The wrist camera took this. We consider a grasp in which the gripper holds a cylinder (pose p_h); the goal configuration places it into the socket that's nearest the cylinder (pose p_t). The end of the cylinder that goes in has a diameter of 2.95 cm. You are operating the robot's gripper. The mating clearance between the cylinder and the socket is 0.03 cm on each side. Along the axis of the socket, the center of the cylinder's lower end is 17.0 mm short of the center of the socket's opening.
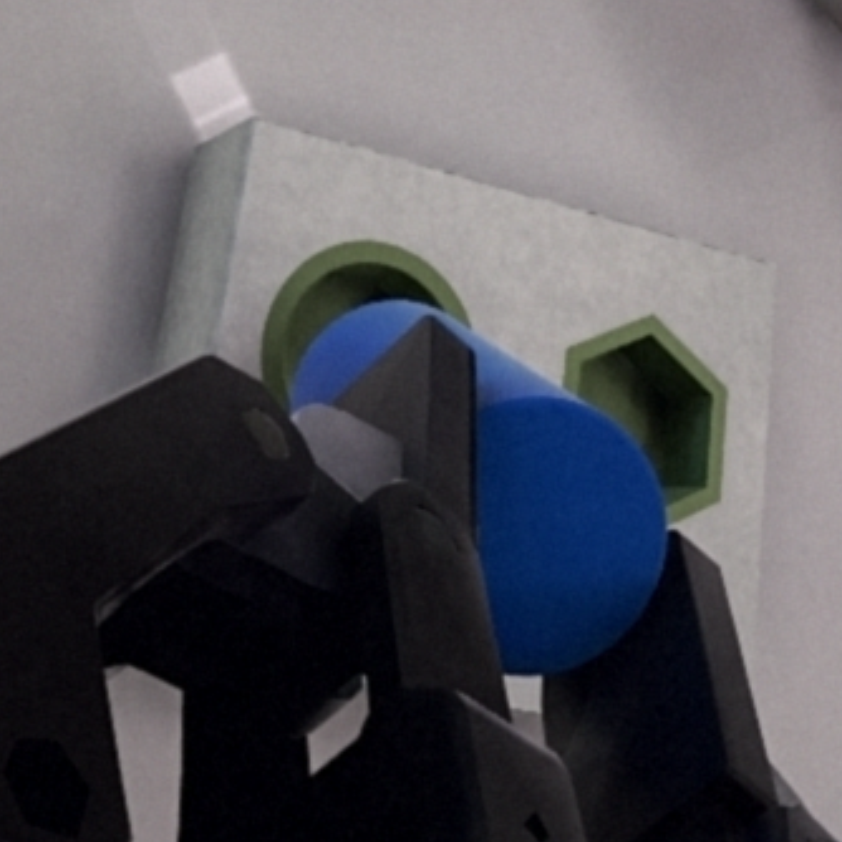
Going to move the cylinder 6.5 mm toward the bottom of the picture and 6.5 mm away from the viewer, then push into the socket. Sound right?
Not yet. That move goes the wrong way. Swing the cylinder's back end 14° toward the top of the picture and 15° away from the viewer, pivoting on its leading end. Shift the cylinder 6.5 mm toward the top of the picture and 6.5 mm away from the viewer. Then slide it straight in.
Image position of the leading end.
(392, 404)
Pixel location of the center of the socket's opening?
(372, 360)
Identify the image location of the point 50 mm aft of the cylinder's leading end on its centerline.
(501, 509)
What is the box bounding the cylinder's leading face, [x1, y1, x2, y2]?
[289, 299, 493, 508]
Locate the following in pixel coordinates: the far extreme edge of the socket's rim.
(458, 349)
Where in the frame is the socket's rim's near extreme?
(282, 371)
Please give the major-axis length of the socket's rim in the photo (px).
201 px
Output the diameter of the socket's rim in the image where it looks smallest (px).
175 px
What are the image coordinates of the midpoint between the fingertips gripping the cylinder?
(507, 487)
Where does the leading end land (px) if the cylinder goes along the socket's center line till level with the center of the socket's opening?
(340, 409)
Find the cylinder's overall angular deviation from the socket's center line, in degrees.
21°
